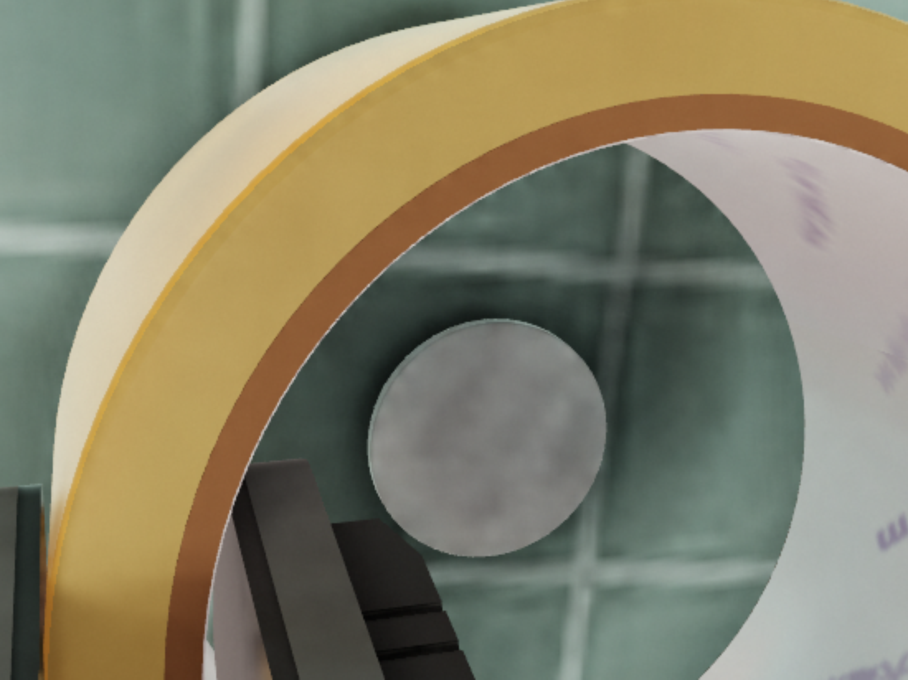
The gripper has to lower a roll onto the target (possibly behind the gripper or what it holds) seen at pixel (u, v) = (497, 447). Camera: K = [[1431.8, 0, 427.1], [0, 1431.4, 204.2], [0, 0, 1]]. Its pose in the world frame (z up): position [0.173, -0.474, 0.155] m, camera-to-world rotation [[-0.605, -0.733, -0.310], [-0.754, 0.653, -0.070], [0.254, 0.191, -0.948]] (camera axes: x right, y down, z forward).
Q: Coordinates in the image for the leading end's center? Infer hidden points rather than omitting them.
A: (498, 452)
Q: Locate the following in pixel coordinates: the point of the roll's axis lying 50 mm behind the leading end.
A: (688, 615)
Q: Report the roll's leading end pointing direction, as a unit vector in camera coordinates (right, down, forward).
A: [-0.24, -0.08, 0.97]
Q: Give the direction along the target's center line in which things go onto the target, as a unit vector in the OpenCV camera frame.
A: [-0.25, -0.19, 0.95]
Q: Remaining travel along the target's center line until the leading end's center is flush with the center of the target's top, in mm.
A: 7.1 mm
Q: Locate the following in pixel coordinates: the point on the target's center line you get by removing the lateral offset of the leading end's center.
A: (516, 470)
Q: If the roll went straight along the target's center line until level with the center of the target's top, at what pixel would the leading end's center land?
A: (480, 430)
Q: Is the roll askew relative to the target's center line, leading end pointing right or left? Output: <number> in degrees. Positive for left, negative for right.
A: -1
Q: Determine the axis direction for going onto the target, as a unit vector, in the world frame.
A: [0.00, 0.00, -1.00]
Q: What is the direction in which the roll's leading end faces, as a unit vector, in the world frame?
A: [-0.10, 0.06, -0.99]
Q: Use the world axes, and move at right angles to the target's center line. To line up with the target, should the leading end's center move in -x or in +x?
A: -x
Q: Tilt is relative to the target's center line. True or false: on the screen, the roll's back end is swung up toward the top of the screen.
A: True
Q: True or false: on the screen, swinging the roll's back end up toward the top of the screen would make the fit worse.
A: True
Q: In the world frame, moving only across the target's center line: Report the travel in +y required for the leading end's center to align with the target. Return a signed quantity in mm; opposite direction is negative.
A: -0.2
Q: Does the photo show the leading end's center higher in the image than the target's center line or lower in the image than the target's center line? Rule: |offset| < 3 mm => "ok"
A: ok
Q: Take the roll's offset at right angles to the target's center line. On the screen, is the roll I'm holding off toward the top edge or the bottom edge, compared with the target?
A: top
